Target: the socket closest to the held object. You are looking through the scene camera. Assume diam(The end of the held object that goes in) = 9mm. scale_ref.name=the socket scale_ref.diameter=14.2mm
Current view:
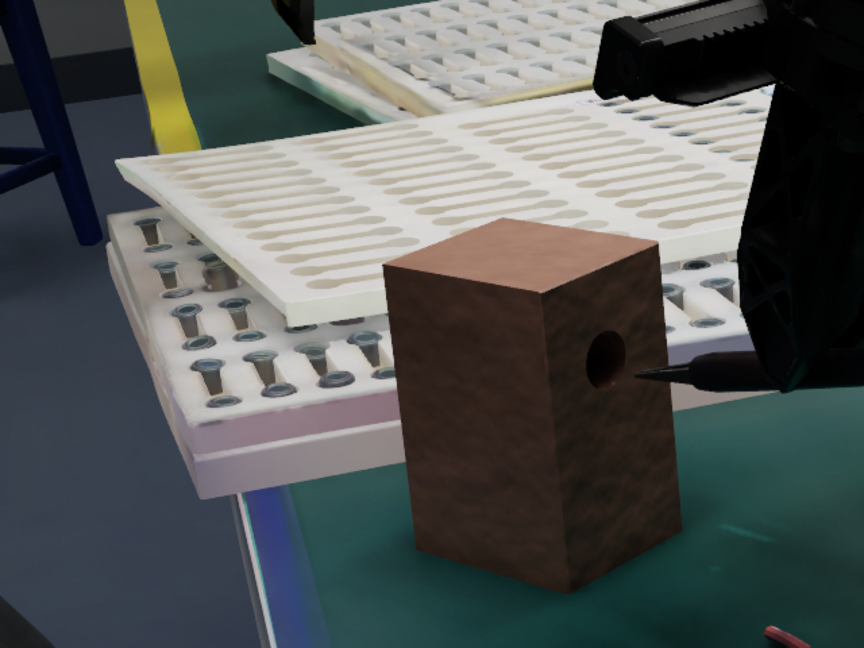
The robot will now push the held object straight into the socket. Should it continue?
No. Swing the held object's rear end 9° toward the bottom of the picture and 13° to the far side, pivoting on its leading end. Shift the held object 2.0 mm toward the top of the picture. Then slide it straight in.
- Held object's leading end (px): (636, 374)
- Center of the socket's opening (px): (606, 360)
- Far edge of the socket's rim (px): (624, 363)
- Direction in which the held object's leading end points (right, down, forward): [-0.56, 0.04, 0.83]
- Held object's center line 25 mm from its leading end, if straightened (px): (722, 392)
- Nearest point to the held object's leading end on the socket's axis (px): (639, 366)
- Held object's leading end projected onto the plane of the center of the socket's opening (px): (602, 367)
